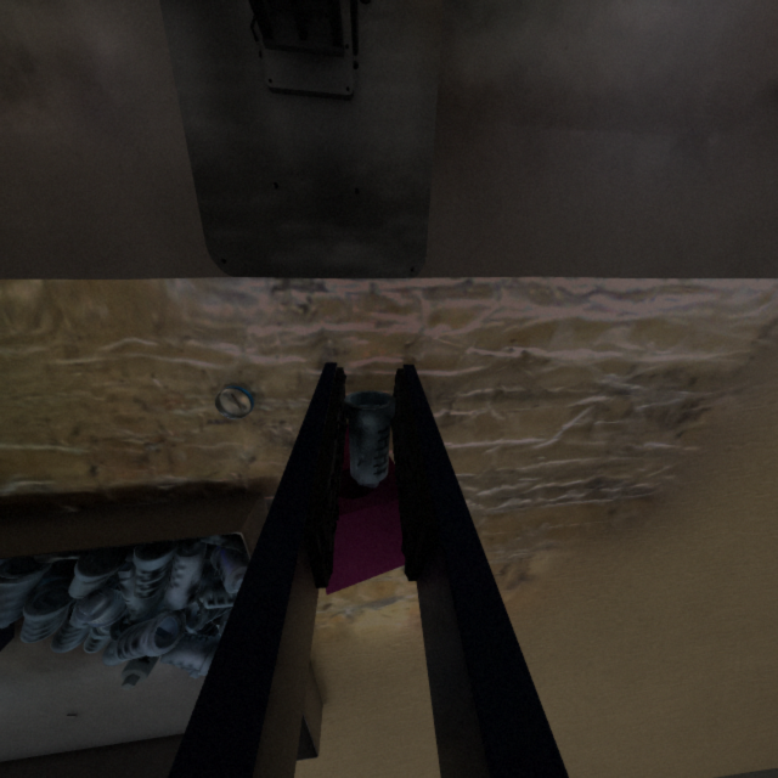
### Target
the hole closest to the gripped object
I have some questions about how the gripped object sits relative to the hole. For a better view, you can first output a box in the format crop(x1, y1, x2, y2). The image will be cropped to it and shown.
crop(270, 360, 440, 530)
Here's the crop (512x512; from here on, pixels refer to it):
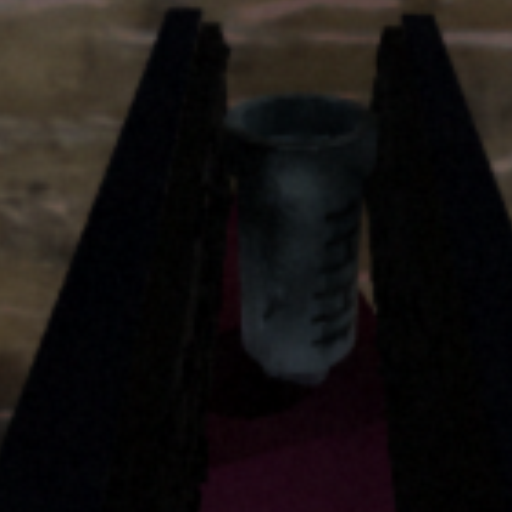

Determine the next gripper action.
Shift the gripped object 5.6 mm left and 2.2 mm away from the camera. Then push it straight in.

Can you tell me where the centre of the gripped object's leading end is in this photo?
(299, 366)

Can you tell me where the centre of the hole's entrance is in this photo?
(254, 367)

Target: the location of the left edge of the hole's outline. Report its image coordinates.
(184, 371)

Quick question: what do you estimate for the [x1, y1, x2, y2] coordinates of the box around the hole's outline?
[184, 324, 322, 418]

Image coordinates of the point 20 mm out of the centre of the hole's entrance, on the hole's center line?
(249, 228)

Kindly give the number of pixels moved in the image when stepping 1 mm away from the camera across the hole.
5.4

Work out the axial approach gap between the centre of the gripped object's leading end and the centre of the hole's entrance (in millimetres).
1.5 mm

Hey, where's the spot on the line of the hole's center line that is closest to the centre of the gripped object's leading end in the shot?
(253, 357)

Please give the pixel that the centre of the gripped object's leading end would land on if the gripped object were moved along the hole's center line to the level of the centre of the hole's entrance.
(299, 376)

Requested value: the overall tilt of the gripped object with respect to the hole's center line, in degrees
0.7°
